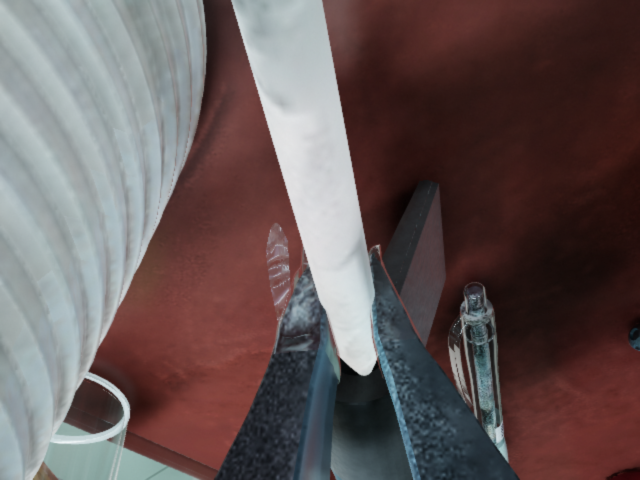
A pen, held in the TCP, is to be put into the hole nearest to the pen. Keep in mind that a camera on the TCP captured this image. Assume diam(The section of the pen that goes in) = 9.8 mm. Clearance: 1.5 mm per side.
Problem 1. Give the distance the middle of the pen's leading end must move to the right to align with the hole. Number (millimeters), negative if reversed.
-0.5
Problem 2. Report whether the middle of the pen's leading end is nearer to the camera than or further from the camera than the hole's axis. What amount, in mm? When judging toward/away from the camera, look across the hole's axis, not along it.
6.5 mm nearer
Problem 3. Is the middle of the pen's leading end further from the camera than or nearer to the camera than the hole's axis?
nearer
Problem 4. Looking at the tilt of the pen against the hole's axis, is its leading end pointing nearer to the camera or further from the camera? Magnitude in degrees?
9° further
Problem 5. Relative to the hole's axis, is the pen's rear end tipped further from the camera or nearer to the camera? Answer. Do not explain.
nearer
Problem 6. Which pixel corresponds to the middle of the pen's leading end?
(364, 367)
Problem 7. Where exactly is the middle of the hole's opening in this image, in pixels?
(358, 350)
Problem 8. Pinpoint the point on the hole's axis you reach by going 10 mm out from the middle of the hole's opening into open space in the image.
(351, 321)
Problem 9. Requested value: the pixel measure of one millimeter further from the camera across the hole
3.7
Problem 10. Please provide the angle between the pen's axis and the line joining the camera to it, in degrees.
28
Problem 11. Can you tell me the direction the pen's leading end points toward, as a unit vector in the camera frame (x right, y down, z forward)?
[0.15, 0.59, 0.79]
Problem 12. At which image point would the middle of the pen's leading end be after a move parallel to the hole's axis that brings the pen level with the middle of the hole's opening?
(365, 374)
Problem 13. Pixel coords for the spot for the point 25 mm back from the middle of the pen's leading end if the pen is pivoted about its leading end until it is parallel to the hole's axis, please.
(347, 287)
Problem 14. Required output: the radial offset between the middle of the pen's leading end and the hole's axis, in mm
6.5
